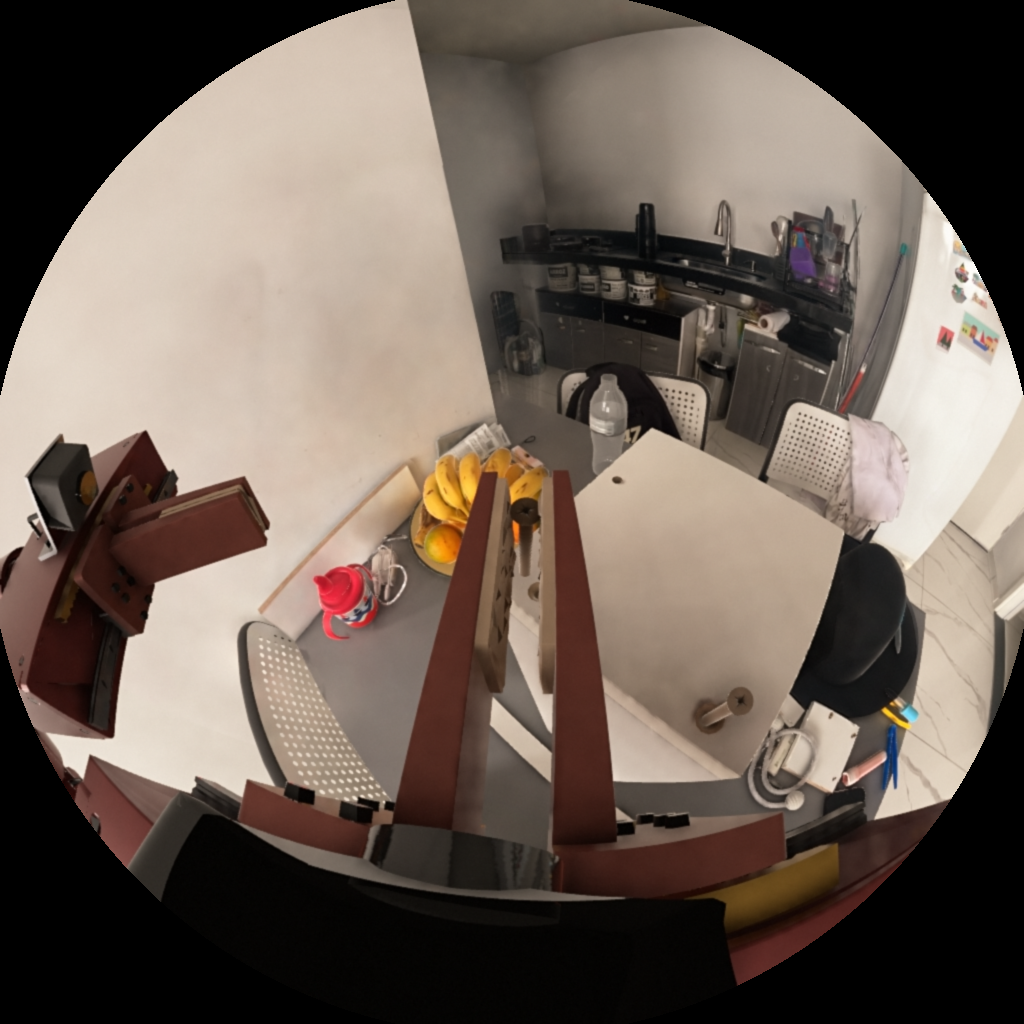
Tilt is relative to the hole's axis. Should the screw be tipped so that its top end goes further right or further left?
left
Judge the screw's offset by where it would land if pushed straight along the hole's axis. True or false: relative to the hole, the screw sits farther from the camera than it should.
False
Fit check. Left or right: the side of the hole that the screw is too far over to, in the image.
Left
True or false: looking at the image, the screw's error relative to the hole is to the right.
False
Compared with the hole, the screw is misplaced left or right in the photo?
Left
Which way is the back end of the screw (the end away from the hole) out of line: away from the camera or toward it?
Toward it
